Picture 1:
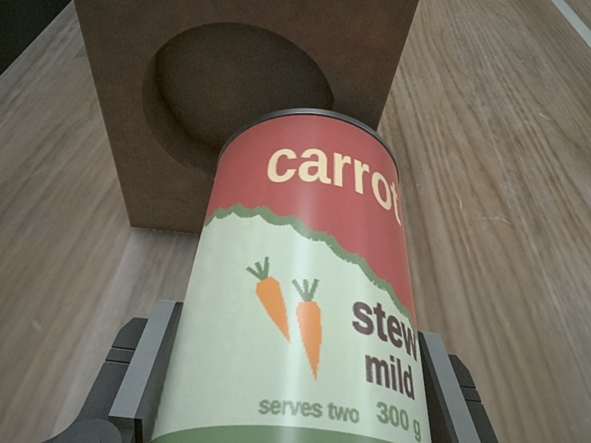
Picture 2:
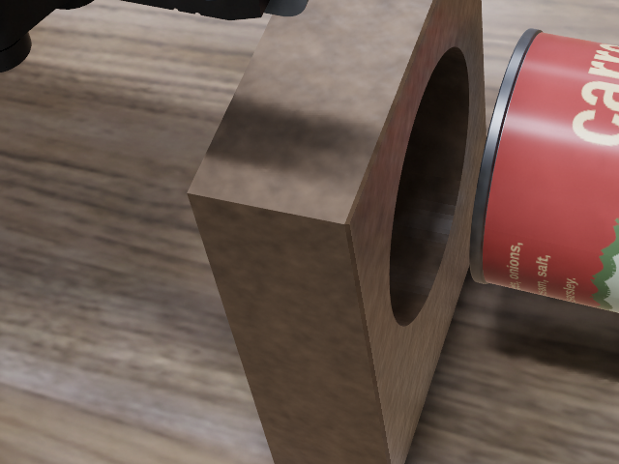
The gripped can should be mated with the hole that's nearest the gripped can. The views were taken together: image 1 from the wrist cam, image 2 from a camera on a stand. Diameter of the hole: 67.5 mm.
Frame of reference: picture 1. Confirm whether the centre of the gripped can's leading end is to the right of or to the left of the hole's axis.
right

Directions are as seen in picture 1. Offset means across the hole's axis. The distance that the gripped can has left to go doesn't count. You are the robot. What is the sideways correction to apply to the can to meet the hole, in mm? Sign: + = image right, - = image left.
-27 mm

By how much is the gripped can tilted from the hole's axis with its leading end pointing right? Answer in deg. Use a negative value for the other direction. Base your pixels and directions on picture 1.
+1

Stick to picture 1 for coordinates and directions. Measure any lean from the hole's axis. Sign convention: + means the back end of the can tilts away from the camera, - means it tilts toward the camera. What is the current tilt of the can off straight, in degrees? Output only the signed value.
+2

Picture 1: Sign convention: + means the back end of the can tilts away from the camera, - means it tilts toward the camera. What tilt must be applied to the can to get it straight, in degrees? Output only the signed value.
-2

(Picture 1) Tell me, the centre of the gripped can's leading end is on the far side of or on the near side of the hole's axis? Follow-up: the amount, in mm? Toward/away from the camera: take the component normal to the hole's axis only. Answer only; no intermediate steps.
17 mm to the far side
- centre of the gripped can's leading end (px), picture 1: [306, 182]
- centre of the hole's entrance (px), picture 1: [239, 118]
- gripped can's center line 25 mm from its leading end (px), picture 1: [303, 235]
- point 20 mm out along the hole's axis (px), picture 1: [231, 155]
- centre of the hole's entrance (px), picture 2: [431, 187]
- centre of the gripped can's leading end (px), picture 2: [503, 156]
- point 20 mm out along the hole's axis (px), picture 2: [514, 203]
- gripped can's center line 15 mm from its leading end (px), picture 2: [561, 168]
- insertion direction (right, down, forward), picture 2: [-0.94, -0.19, 0.29]
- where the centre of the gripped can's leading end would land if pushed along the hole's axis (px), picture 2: [463, 149]
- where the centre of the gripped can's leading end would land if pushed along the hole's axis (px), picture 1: [307, 163]
